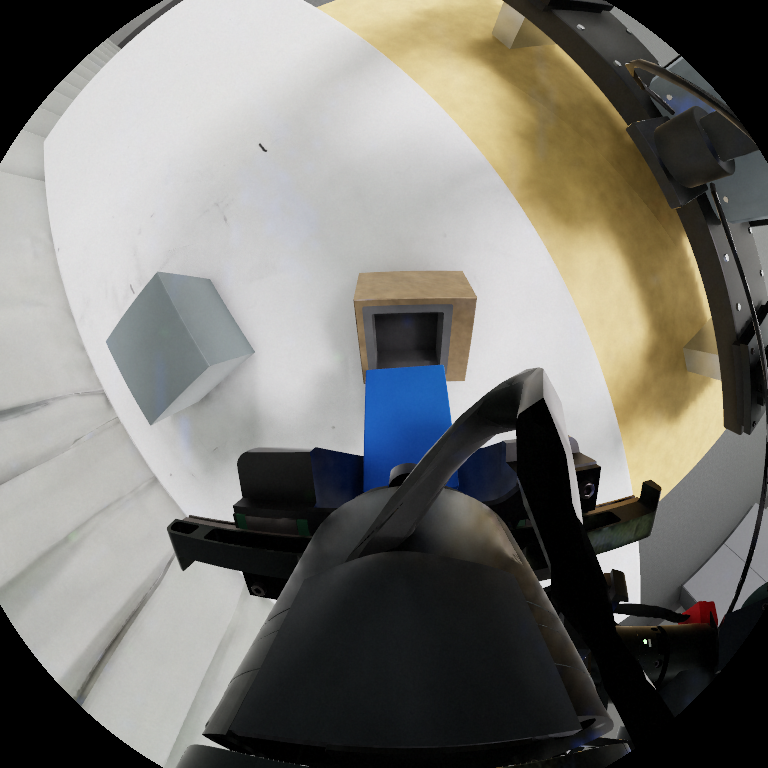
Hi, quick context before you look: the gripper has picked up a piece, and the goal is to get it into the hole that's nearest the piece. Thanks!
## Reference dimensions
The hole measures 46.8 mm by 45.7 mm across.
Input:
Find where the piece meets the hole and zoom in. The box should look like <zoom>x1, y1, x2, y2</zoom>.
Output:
<zoom>250, 280, 520, 550</zoom>
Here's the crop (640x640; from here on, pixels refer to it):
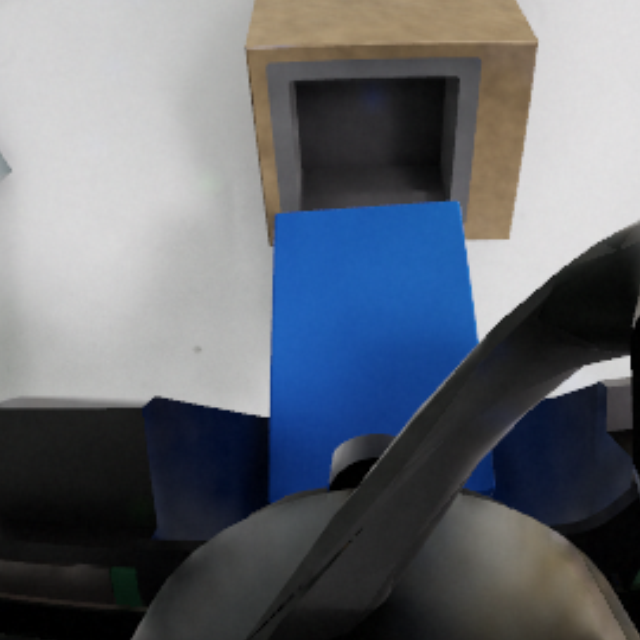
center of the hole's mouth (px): (374, 149)
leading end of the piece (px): (371, 257)
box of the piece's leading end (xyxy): [273, 199, 459, 304]
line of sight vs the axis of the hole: 35°
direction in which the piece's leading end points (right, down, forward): [-0.01, -0.83, 0.55]
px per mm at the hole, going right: 3.5
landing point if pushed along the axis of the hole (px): (366, 188)
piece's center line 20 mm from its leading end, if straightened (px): (375, 313)
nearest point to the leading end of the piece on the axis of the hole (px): (380, 216)
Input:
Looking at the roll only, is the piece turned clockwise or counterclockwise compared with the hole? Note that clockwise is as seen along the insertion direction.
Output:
counterclockwise
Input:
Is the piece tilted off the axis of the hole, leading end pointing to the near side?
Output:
yes
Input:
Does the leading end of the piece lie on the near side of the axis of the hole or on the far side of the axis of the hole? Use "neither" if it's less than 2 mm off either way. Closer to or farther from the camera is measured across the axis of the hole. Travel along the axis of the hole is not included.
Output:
far side
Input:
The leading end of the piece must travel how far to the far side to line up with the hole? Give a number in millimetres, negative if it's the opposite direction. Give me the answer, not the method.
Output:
-14
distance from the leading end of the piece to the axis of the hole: 14 mm
